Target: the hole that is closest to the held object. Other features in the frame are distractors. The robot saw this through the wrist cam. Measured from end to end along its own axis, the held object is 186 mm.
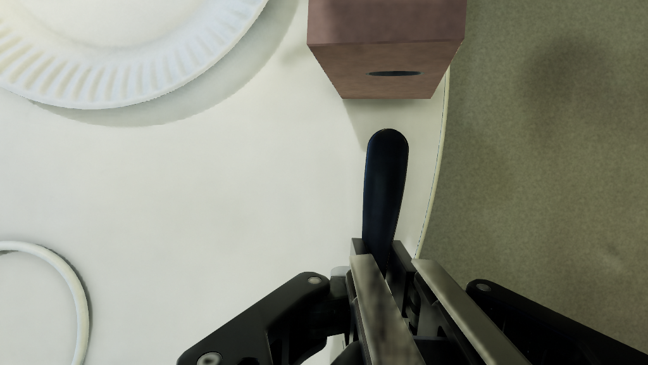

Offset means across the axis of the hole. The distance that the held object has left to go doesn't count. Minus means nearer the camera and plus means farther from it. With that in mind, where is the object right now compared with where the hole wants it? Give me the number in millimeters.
+11 mm

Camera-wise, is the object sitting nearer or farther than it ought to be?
farther

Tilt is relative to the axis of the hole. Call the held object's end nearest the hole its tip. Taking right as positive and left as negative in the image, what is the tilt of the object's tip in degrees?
3°

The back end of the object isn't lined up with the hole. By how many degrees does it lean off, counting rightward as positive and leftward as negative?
-3°

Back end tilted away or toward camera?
away

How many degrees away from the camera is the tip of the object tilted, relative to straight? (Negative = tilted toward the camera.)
-9°

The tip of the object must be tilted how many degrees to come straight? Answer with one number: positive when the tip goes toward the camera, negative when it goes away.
-9°

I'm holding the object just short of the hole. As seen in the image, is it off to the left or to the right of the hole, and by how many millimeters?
To the left, 1 mm
